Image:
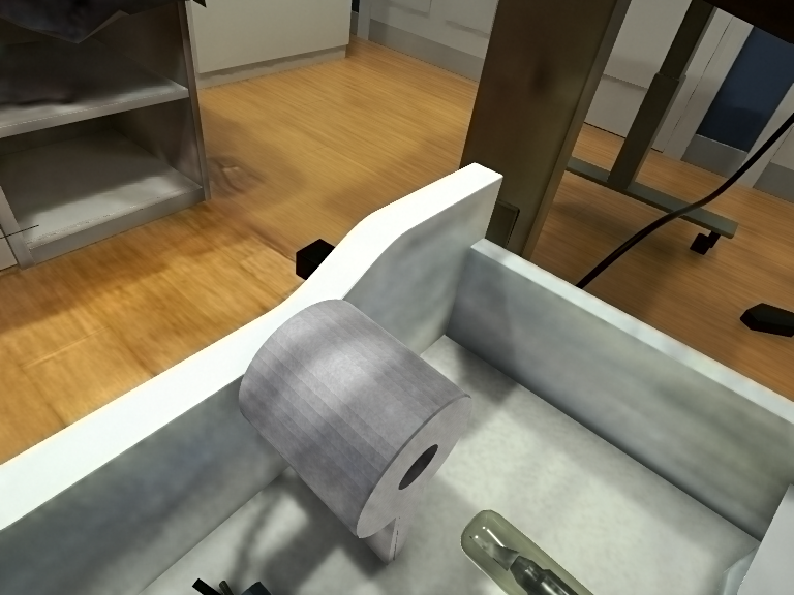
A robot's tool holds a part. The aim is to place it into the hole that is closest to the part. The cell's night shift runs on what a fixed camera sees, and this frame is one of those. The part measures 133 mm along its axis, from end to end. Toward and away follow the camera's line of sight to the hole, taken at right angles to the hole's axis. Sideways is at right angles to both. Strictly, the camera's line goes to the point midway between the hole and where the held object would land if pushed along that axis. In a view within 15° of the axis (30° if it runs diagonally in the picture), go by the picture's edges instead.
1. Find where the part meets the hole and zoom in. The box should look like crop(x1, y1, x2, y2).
crop(330, 355, 570, 595)
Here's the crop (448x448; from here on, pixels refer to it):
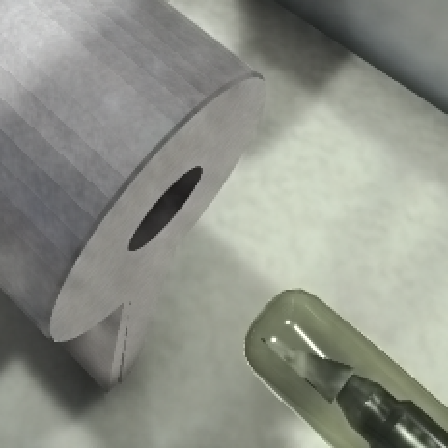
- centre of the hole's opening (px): [166, 208]
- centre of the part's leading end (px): [261, 311]
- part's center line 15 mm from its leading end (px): [360, 400]
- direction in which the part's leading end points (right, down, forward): [-0.72, -0.51, 0.46]
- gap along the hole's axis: 18.9 mm
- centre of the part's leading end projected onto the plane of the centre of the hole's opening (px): [153, 212]
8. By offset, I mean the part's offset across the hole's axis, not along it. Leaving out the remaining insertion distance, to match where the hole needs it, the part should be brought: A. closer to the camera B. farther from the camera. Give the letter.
B
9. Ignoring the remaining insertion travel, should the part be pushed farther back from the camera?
Yes.
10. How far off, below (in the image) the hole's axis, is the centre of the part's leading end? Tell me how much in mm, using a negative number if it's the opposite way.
+1.6
